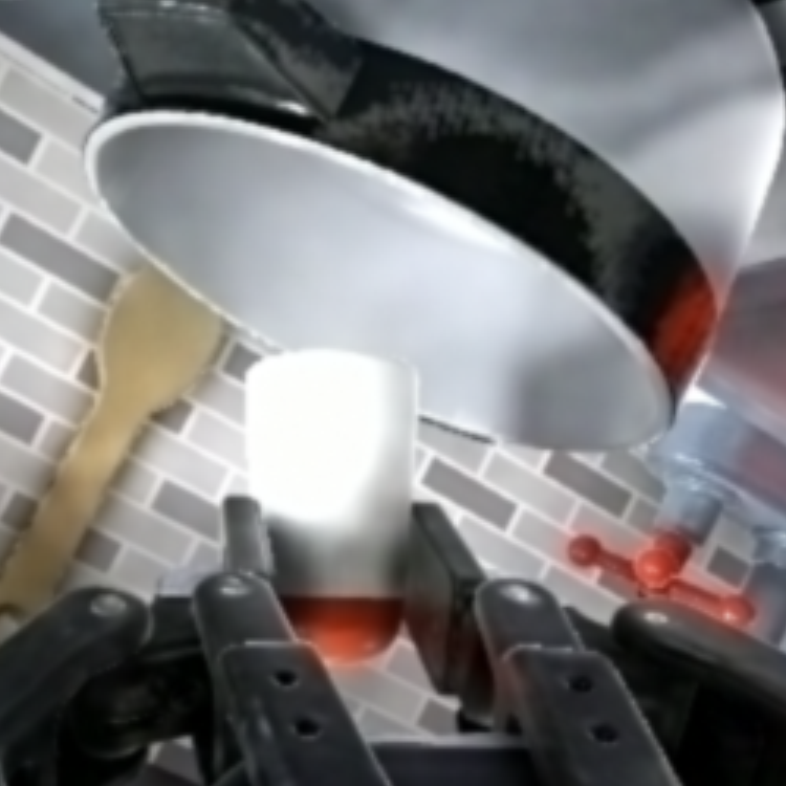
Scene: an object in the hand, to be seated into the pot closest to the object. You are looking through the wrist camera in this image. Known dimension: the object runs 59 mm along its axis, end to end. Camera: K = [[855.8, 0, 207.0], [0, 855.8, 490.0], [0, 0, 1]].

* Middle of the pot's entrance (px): (353, 314)
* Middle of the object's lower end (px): (331, 369)
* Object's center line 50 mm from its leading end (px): (328, 620)
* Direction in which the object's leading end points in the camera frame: [0.03, -0.99, 0.11]
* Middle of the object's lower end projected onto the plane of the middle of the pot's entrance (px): (359, 314)
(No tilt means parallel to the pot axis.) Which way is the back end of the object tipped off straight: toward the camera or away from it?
The back end is tipped toward the camera.
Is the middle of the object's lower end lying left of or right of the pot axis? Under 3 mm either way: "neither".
neither
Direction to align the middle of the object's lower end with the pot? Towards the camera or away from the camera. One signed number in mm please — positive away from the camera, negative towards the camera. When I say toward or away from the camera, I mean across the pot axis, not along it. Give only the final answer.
1.3
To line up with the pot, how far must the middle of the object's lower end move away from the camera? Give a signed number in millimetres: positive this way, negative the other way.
1.3
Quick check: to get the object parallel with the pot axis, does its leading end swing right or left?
Right
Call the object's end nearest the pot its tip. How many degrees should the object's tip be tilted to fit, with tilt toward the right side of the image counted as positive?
26.0°
